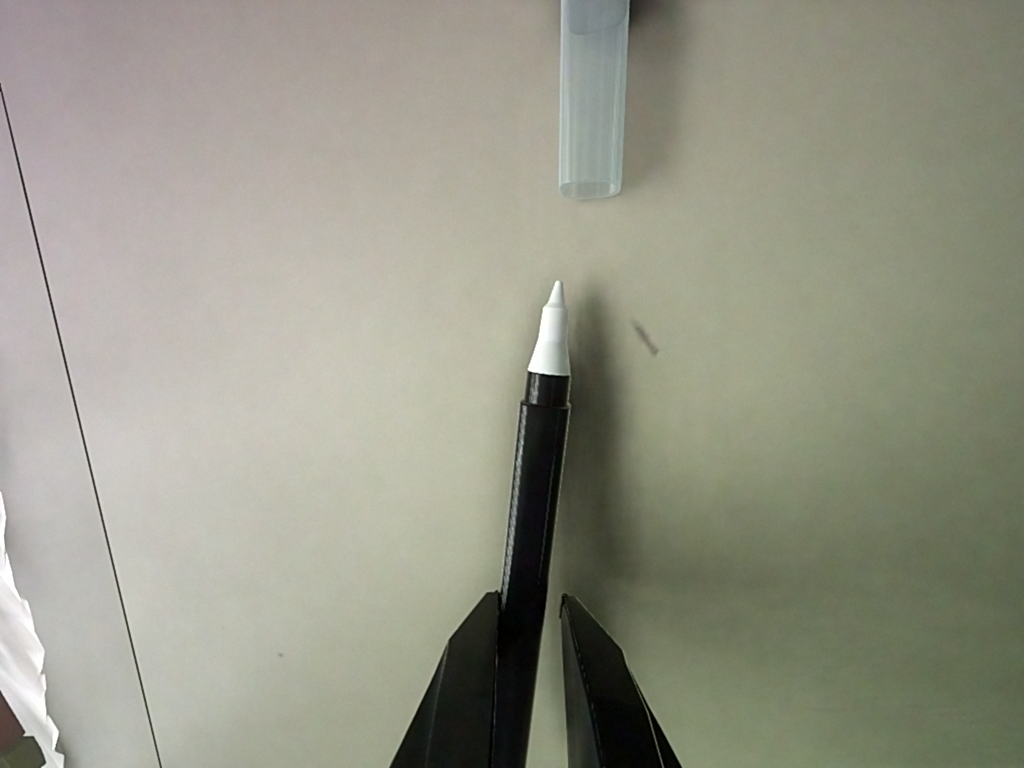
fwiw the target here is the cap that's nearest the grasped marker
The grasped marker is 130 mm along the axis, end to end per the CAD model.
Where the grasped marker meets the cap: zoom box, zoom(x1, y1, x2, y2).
zoom(380, 140, 670, 430)
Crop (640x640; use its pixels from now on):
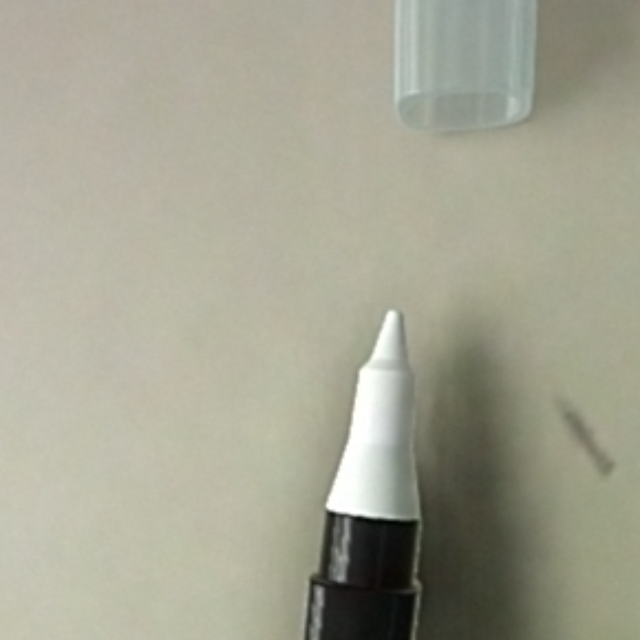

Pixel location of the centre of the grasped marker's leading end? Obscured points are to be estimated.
(396, 307)

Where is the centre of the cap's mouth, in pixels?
(463, 111)

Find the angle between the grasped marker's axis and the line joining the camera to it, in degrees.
81

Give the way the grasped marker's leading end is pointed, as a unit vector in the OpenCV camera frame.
[0.10, -0.99, -0.14]

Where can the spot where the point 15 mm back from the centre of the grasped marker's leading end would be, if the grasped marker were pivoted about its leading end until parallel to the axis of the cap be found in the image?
(394, 484)

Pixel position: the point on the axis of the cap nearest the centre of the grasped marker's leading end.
(458, 305)

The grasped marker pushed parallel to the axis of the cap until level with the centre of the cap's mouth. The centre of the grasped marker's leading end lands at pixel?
(398, 116)

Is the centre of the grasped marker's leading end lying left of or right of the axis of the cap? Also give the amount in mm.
5 mm left

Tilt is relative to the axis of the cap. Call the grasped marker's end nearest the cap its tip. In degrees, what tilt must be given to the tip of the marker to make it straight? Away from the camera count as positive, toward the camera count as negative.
-5°

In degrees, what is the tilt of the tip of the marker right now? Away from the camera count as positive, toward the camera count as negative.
+5°

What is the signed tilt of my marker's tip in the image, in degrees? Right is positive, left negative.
6°

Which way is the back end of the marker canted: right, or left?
It's canted left.
